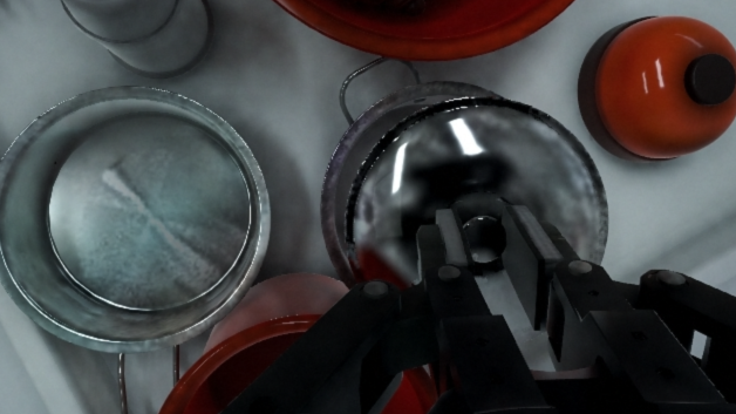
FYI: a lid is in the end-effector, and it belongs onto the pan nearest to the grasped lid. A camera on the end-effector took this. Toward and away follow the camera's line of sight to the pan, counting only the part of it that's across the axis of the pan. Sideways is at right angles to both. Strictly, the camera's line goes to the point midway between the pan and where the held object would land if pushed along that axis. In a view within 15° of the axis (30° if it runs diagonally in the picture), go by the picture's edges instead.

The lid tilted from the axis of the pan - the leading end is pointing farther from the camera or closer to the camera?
farther

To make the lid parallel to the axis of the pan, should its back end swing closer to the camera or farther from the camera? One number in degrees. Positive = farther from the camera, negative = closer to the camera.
+6

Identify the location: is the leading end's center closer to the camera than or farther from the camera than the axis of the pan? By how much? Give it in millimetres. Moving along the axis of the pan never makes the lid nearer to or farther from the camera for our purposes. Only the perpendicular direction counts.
farther, 4 mm

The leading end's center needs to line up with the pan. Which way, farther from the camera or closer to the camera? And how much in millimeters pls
closer, 4 mm

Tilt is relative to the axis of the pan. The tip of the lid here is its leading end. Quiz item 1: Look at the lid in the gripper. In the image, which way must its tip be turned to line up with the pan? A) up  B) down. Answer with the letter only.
B

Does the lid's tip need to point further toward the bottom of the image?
Yes
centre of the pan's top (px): (446, 207)
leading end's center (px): (475, 228)
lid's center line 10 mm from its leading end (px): (482, 237)
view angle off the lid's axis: 20 degrees
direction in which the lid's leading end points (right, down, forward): [0.00, -0.15, 0.99]
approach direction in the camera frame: [-0.17, -0.02, 0.99]
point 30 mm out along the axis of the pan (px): (474, 216)
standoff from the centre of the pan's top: 25 mm
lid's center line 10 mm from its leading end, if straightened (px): (487, 233)
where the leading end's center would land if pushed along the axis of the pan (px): (452, 219)
